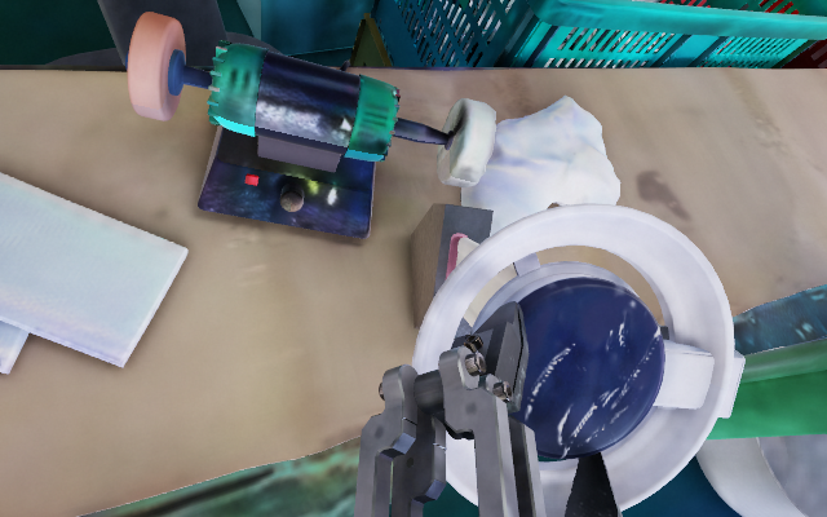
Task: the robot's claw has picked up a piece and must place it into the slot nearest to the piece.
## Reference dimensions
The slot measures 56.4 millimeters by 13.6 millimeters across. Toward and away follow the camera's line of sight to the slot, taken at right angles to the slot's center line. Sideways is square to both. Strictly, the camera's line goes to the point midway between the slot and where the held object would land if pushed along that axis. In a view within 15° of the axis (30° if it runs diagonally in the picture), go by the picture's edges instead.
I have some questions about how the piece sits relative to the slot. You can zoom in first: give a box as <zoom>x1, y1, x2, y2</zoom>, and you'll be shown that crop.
<zoom>390, 150, 620, 380</zoom>
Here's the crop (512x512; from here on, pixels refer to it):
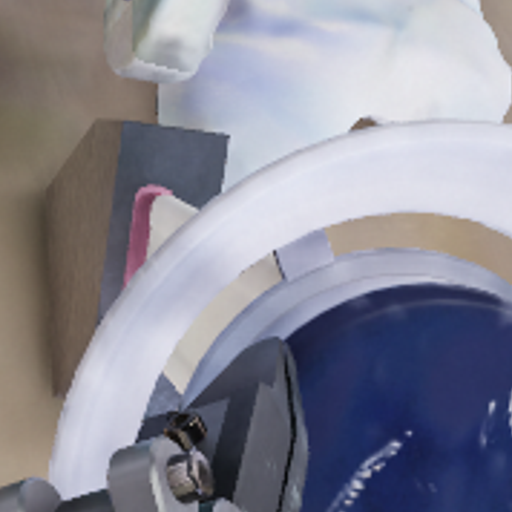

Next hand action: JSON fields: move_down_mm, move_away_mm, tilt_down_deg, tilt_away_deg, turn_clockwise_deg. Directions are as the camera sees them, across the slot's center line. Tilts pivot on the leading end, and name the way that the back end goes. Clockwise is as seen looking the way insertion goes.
{"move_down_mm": 1.8, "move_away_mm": 1.7, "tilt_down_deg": -6, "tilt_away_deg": 5, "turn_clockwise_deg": 0}
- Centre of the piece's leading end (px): (155, 267)
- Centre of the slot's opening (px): (144, 268)
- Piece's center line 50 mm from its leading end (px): (193, 300)
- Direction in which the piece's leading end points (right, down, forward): [-0.14, -0.18, 0.97]

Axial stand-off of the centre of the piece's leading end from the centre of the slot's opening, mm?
Unclear at this size: about 6 to 47 mm. A closer look would help.
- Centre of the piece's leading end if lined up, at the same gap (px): (157, 274)
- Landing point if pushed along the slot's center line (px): (142, 262)
